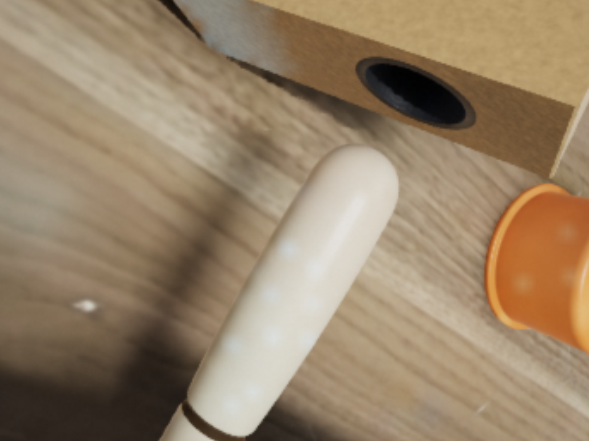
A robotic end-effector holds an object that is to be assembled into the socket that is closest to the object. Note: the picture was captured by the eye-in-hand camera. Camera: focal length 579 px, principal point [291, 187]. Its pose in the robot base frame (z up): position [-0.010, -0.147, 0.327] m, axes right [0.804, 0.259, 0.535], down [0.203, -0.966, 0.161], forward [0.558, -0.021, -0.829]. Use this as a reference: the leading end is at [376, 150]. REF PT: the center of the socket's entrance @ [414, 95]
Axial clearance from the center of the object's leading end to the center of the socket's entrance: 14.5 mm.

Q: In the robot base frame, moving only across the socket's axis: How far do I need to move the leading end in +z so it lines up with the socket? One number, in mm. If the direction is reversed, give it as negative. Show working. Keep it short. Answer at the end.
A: Move right ≈ 1.4 mm, along [0.74, -0.22, 0.63]
Move away from the camera ≈ 5.6 mm, along [0.61, -0.18, -0.77]
z: 1.4 × 0.63 + 5.6 × -0.77 = -3.4 mm
Answer: -3.4
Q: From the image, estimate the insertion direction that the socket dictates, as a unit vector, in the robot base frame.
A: [0.28, 0.96, 0.00]
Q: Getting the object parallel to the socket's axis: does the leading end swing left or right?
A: left
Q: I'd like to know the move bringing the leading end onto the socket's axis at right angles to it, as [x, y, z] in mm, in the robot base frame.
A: [4.5, -1.3, -3.4]
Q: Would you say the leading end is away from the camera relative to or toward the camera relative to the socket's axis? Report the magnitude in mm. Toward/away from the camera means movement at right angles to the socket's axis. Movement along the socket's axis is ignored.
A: 5.6 mm toward
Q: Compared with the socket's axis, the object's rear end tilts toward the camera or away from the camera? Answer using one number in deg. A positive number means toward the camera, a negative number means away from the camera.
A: -8
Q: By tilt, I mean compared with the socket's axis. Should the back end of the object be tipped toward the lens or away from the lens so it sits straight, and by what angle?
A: Toward the lens, 8°
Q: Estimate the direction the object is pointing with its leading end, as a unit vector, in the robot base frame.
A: [0.23, 0.96, 0.14]
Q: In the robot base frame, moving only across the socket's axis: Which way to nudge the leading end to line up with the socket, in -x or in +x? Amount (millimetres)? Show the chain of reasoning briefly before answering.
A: Move right ≈ 1.4 mm, along [0.74, -0.22, 0.63]
Move away from the camera ≈ 5.6 mm, along [0.61, -0.18, -0.77]
x: 1.4 × 0.74 + 5.6 × 0.61 = 4.5 mm
Answer: 4.5 mm +x
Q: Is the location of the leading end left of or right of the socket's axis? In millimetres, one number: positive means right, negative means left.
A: -1.4
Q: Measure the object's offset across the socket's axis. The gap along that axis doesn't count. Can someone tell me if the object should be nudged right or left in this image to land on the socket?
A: It should be nudged right.
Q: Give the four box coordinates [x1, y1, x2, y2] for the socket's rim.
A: [364, 63, 465, 124]
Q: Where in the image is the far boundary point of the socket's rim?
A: [405, 111]
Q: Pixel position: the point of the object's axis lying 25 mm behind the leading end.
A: [304, 270]
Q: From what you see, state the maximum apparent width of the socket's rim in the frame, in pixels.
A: 111
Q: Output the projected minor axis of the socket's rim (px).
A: 41
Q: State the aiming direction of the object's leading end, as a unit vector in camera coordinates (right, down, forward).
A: [0.51, -0.86, -0.01]
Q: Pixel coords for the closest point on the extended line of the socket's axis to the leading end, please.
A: [379, 160]
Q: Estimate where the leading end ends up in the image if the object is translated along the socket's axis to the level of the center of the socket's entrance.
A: [412, 81]
